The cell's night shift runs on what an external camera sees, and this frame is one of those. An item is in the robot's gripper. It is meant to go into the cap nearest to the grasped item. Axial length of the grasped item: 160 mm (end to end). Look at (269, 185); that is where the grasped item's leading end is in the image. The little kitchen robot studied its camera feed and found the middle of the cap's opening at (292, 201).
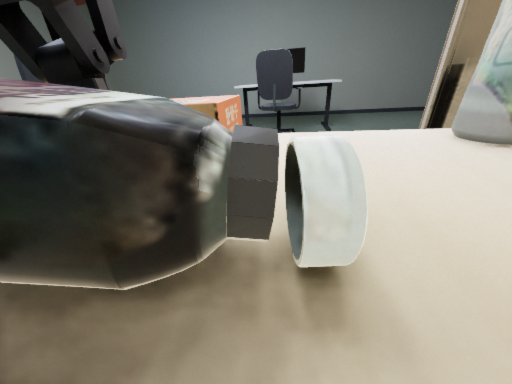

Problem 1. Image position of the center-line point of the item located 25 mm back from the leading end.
(194, 179)

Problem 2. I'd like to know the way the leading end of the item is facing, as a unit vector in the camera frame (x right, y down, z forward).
[1.00, 0.08, 0.05]

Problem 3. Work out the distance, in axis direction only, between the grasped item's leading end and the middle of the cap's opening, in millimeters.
7.6

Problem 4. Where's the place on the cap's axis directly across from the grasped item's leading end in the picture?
(270, 202)

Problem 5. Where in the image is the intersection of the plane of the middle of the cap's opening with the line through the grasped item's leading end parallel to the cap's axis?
(292, 184)

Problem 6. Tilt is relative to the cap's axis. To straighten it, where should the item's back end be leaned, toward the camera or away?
It should be leaned away from the camera.

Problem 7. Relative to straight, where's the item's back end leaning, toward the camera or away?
It's leaning toward the camera.

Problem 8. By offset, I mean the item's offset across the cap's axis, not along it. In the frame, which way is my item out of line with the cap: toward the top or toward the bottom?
top

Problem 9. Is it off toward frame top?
Yes

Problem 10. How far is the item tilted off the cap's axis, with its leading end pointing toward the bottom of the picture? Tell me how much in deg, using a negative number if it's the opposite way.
+7

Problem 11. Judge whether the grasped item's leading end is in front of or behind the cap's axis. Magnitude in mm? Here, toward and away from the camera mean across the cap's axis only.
Unclear from this view: probably between 12.0 mm in front and 1.0 mm in front. I'd look again from closer, or from another side.
